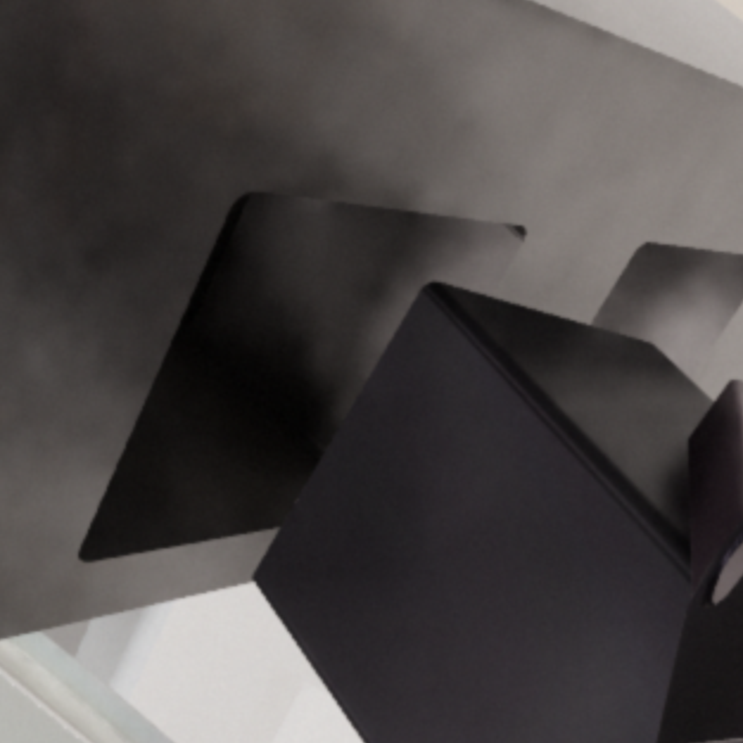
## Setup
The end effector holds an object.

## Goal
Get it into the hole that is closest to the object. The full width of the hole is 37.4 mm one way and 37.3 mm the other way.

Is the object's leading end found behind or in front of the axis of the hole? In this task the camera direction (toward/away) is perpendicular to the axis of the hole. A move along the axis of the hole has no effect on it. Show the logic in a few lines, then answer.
Leading end at (461, 451), hole at (318, 384)
Gap along the axis ≈ 9.9 mm
Pushed straight in, it lands at (396, 388)
Its miss has a component of 57.5 px away from the viewer
Scale that way ≈ 5.49 px/mm
Offset = 57.5 / 5.49 = 10.5 mm
=> Behind
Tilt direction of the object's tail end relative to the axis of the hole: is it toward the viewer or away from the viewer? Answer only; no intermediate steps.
Toward
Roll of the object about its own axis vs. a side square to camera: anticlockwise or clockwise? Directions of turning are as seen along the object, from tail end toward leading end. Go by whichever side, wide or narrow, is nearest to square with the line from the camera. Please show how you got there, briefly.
Across its leading end, its midline runs from (380, 578) to (551, 310)
Square to the camera, that would run from (329, 563) to (591, 341)
So it's rolled about 28° anticlockwise
=> Anticlockwise
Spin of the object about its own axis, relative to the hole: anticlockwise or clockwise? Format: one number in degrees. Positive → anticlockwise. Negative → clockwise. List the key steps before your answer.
Across its leading end, its midline runs from (380, 578) to (551, 310)
Matched to the hole, that would run from (389, 578) to (543, 308)
So it's rolled about 4° clockwise
=> -4
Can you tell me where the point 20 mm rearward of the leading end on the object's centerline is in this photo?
(580, 588)
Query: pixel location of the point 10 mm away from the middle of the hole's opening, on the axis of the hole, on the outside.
(387, 453)
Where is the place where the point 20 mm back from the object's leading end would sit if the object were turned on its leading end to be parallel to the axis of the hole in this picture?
(601, 587)
